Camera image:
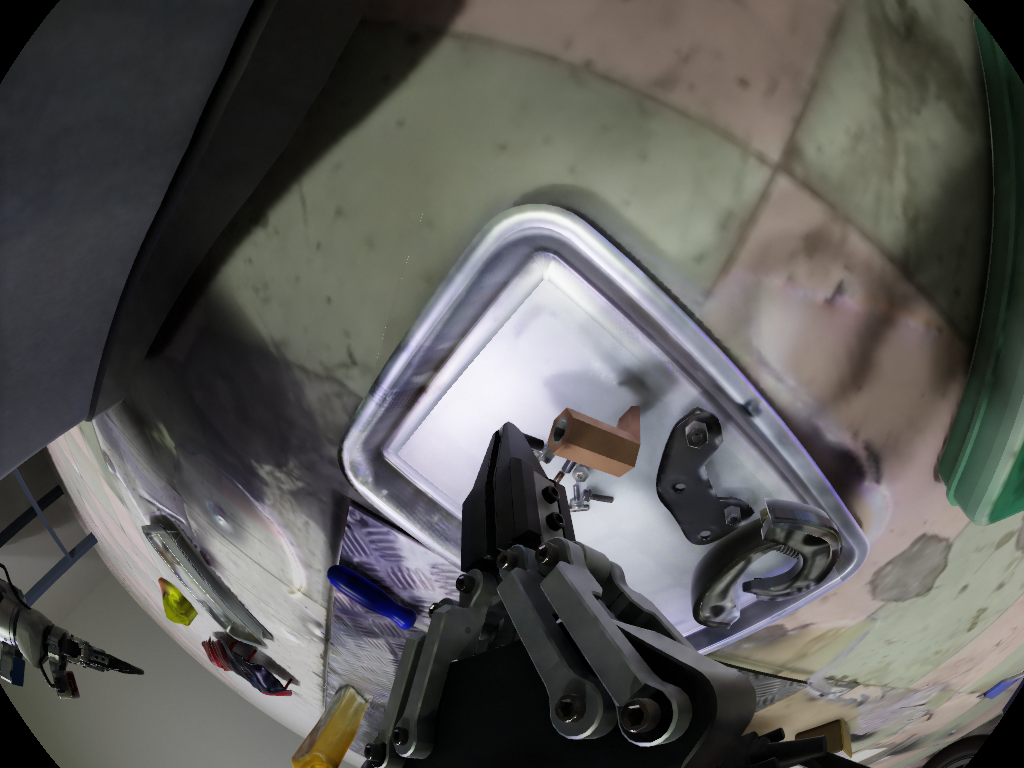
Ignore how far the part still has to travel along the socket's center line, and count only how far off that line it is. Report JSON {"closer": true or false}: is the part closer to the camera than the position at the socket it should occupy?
{"closer": false}

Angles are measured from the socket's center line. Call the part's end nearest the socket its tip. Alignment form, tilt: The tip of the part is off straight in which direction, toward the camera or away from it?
The tip is off straight by 13° away from the camera.

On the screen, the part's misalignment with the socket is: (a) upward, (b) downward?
(b) downward

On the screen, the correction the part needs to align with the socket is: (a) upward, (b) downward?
(a) upward

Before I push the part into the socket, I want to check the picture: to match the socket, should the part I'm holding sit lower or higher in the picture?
higher
